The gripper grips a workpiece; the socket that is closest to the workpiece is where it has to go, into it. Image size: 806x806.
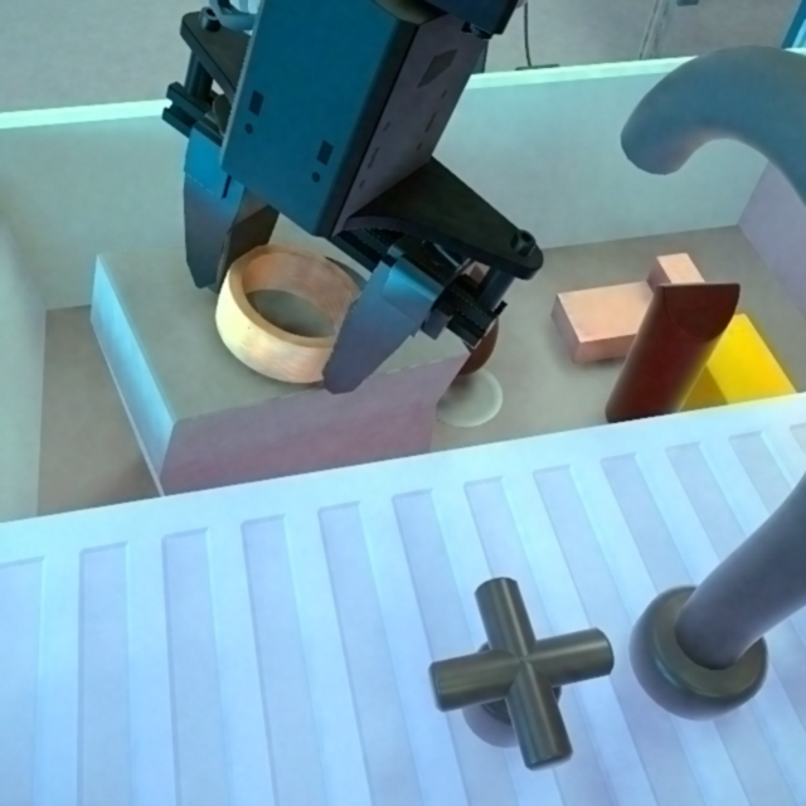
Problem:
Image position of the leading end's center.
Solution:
[284, 329]
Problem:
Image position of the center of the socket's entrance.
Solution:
[320, 302]
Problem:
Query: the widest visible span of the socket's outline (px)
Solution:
137 px
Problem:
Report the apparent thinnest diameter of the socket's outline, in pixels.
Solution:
95 px
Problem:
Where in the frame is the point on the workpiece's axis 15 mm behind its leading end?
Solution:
[300, 293]
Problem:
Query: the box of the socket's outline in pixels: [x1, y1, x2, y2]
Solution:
[253, 253, 384, 356]
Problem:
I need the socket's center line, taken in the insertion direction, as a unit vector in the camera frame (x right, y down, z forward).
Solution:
[-0.36, 0.57, 0.74]
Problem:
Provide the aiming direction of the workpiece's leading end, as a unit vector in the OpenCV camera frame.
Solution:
[-0.39, 0.61, 0.69]
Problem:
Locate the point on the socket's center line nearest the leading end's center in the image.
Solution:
[322, 299]
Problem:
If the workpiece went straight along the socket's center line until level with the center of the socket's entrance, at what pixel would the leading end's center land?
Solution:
[283, 333]
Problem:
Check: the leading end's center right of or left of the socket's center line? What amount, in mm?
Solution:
left, 6.9 mm
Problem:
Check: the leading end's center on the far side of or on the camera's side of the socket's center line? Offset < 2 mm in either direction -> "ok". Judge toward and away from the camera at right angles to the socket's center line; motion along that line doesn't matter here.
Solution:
camera's side
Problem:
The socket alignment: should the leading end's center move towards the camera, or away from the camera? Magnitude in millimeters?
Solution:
away, 17.9 mm
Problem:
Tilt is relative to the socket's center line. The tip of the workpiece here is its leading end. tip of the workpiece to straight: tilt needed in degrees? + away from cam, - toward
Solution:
+4°
